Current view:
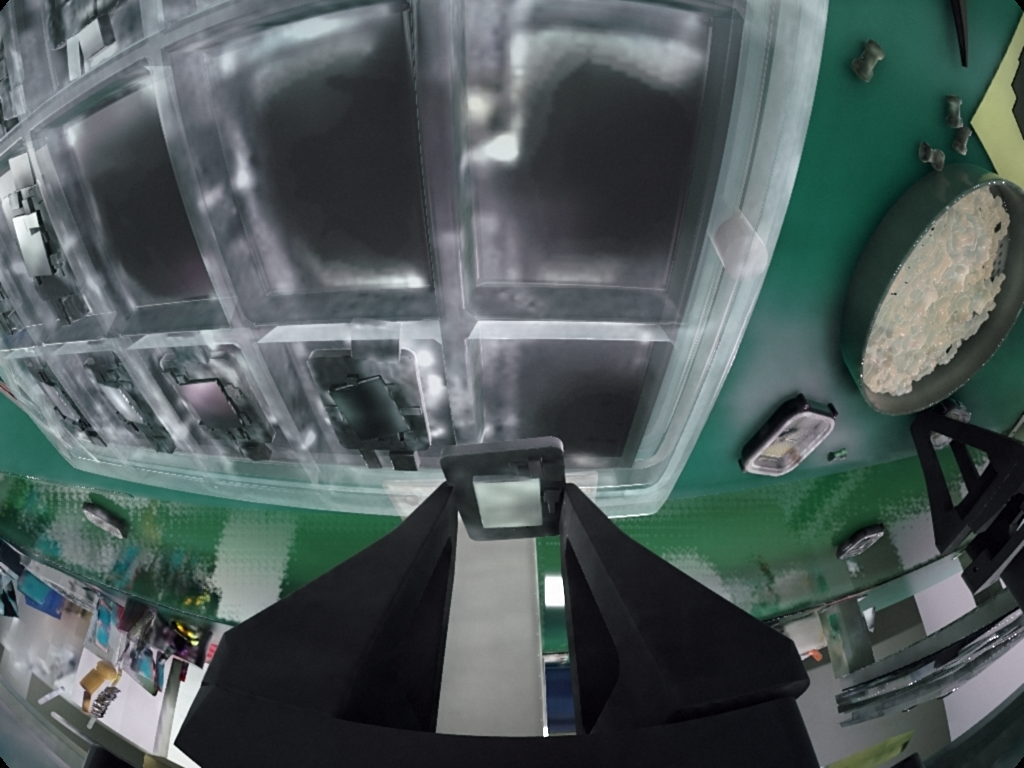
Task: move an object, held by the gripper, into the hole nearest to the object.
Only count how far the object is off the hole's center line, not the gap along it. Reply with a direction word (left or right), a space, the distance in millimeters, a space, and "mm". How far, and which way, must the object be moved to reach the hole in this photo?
right 15 mm
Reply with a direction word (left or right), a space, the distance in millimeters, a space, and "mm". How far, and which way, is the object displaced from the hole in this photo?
left 15 mm
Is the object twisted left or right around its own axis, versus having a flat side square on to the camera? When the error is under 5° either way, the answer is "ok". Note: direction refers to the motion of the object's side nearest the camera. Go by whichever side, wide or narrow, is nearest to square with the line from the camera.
left
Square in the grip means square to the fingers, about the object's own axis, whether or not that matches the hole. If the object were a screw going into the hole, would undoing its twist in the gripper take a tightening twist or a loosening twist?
It would take a tightening twist of 9 degrees.
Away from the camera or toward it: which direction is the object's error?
Away from the camera.
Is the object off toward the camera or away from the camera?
away from the camera
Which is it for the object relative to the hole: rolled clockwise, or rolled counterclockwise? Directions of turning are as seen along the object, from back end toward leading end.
counterclockwise
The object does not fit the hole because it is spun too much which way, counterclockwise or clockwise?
counterclockwise
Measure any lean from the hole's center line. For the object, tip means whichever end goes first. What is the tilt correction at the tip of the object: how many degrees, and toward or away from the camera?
6° toward the camera
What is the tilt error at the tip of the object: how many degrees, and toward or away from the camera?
6° away from the camera
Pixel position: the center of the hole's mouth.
(563, 437)
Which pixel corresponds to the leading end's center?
(510, 491)
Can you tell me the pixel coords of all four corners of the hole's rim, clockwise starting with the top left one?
(469, 339), (678, 343), (622, 498), (481, 500)
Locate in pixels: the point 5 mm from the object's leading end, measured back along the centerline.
(510, 506)
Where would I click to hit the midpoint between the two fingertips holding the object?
(508, 500)
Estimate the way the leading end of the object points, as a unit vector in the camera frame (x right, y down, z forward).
[0.00, -0.62, 0.79]
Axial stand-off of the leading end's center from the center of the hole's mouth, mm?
10 mm
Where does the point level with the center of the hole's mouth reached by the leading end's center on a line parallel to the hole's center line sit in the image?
(510, 459)
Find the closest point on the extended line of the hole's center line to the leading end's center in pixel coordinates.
(567, 469)
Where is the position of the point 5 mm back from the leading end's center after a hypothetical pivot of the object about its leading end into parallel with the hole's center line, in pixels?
(510, 507)
